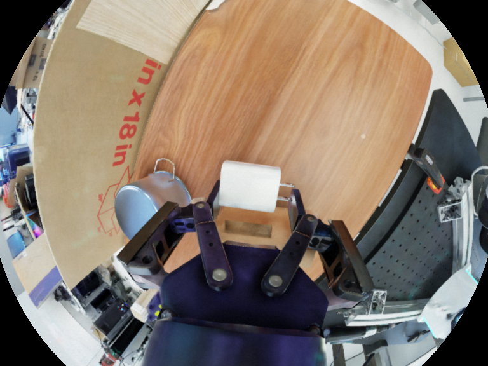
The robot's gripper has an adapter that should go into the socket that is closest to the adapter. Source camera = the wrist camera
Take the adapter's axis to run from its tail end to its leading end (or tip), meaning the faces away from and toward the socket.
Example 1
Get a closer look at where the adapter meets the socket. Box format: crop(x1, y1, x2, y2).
crop(170, 150, 300, 280)
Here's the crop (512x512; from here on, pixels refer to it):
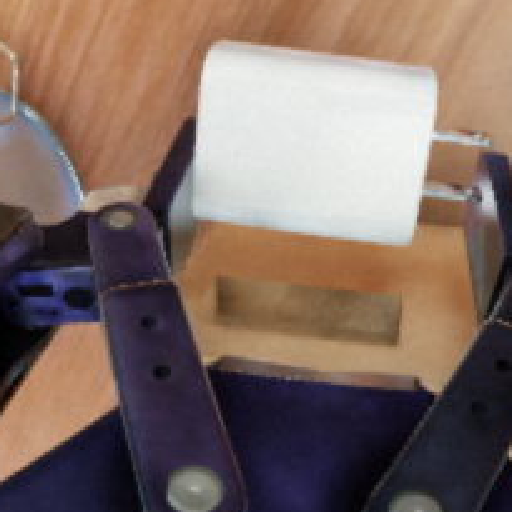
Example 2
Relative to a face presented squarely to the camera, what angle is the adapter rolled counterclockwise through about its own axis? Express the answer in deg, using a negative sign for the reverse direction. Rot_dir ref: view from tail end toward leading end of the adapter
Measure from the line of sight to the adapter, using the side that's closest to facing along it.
-1
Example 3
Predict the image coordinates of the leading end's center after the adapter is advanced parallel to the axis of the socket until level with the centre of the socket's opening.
(299, 313)
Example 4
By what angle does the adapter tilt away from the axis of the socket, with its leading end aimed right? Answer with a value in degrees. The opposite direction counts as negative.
-5
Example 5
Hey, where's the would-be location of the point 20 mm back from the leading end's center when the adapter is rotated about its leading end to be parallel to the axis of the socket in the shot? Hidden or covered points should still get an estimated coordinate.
(304, 139)
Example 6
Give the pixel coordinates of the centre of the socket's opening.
(300, 309)
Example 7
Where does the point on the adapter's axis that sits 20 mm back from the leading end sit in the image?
(312, 140)
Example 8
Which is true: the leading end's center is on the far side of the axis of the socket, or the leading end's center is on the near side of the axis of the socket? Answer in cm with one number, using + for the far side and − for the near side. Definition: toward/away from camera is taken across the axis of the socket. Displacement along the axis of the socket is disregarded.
-0.20
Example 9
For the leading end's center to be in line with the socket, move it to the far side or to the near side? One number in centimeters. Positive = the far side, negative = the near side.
0.20
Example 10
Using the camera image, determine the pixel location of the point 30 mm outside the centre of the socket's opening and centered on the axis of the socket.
(303, 194)
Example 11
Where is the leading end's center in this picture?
(301, 224)
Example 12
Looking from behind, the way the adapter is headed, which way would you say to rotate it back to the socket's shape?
Clockwise.
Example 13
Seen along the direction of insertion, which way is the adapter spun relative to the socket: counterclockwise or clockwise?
It's spun counterclockwise.
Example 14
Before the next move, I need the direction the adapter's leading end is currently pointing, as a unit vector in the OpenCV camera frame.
[-0.11, 0.96, 0.27]
